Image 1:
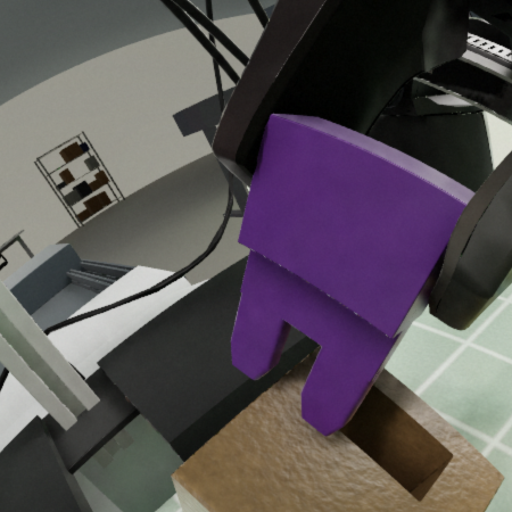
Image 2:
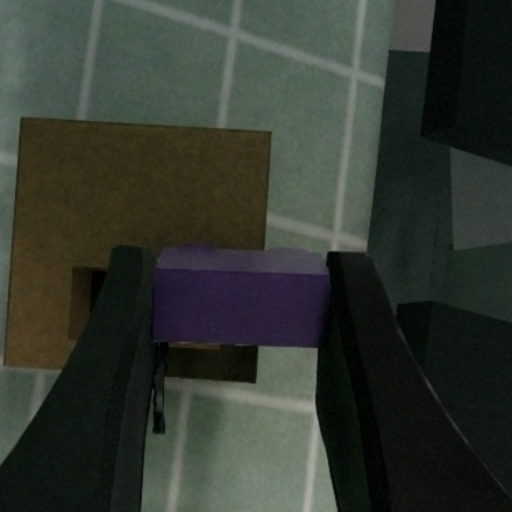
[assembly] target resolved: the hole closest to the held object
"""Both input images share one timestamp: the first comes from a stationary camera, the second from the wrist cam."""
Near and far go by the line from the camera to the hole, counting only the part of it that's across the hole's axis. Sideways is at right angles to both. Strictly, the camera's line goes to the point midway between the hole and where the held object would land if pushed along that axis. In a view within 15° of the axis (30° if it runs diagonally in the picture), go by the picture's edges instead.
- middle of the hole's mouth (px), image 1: (383, 428)
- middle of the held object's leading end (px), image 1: (282, 395)
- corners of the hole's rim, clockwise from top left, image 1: (304, 402), (347, 364), (454, 455), (419, 502)
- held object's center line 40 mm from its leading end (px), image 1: (363, 196)
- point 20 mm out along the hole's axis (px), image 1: (424, 370)
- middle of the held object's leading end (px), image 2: (241, 255)
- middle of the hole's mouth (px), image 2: (145, 307)
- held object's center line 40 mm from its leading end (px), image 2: (241, 299)
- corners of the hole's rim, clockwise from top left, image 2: (72, 266), (224, 275), (219, 350), (67, 339)
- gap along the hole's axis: 3.1 mm
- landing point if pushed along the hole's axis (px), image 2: (241, 256)
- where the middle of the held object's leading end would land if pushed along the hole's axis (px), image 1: (280, 404)
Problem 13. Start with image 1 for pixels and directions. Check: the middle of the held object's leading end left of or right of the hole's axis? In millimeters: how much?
left, 20.0 mm
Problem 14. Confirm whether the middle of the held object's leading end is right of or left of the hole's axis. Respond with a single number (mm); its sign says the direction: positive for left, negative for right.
20.0
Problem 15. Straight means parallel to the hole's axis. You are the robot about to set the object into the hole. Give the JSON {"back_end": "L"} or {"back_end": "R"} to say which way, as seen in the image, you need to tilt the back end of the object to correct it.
{"back_end": "L"}
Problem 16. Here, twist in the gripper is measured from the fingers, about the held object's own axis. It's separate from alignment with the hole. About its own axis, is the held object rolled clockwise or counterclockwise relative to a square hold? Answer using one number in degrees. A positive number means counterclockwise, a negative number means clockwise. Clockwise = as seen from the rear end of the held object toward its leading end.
-1
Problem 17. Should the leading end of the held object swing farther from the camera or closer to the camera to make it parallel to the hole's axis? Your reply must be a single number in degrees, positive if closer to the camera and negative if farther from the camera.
-12
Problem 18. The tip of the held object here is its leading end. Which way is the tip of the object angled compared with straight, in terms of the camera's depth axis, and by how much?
Toward the camera, 12°
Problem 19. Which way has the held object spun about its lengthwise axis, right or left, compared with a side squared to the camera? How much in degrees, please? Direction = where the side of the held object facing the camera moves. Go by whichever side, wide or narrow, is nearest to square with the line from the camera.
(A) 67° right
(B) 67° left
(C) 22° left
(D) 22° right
C
